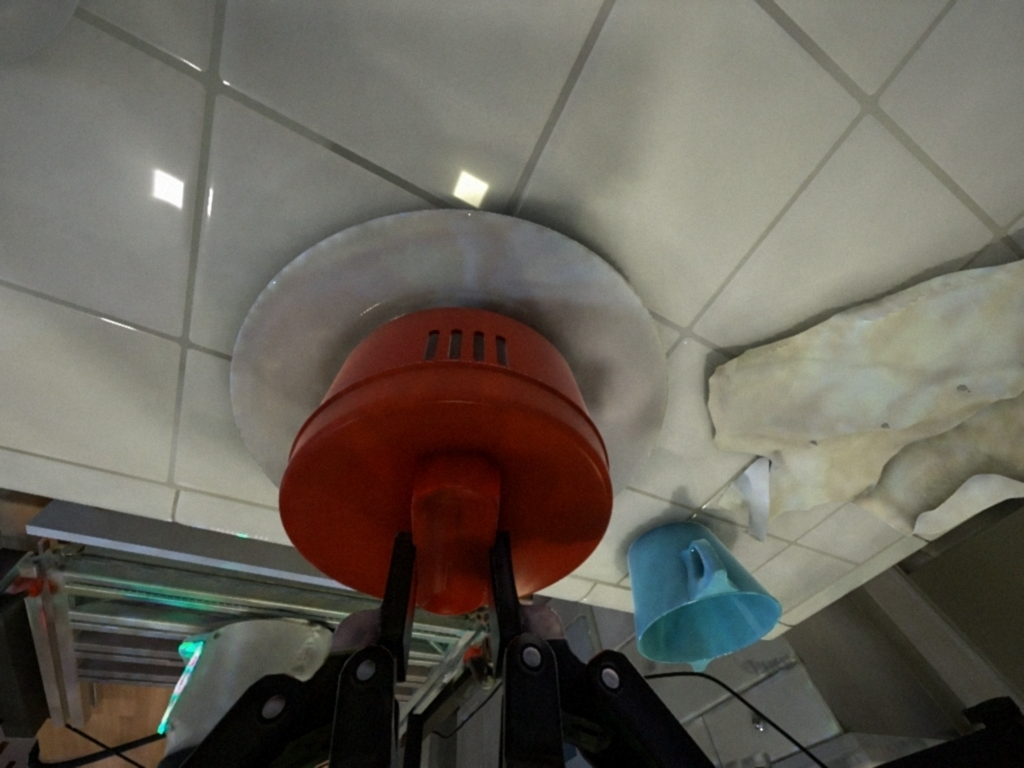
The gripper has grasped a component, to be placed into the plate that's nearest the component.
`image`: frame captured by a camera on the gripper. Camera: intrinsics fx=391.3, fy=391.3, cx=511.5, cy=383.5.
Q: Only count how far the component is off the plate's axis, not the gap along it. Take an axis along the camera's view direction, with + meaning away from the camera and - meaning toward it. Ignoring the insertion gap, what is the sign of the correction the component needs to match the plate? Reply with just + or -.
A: +
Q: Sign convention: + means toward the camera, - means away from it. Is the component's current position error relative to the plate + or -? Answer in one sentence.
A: The error is +.
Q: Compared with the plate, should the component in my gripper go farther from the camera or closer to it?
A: It should go farther from the camera.
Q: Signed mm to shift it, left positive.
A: 1.6 mm
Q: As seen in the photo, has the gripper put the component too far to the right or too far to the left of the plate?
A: It has put it too far to the right.
